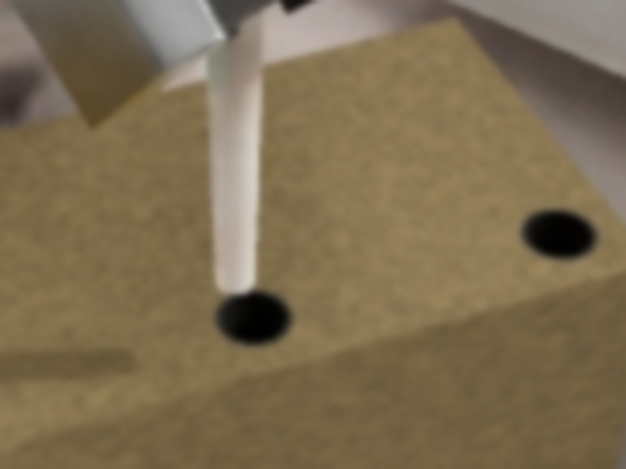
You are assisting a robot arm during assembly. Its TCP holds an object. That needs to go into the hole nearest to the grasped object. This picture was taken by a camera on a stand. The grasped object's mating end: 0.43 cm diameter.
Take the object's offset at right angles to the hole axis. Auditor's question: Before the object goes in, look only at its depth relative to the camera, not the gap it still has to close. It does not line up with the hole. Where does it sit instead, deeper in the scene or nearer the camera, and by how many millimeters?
Nearer the camera, 4.4 mm
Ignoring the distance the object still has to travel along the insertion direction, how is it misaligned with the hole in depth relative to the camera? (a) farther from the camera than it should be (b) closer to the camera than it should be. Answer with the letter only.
b
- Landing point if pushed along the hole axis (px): [237, 355]
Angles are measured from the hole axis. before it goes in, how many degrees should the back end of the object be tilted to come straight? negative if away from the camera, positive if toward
-2°
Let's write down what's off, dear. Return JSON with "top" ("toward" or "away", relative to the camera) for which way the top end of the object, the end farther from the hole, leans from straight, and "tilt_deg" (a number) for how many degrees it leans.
{"top": "toward", "tilt_deg": 2}
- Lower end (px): [235, 280]
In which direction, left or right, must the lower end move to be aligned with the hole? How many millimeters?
1.5 mm right
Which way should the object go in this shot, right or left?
It should go right.
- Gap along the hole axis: 9.4 mm
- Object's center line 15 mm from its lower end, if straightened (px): [230, 144]
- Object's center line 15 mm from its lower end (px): [232, 149]
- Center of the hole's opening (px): [253, 317]
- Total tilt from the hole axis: 2°
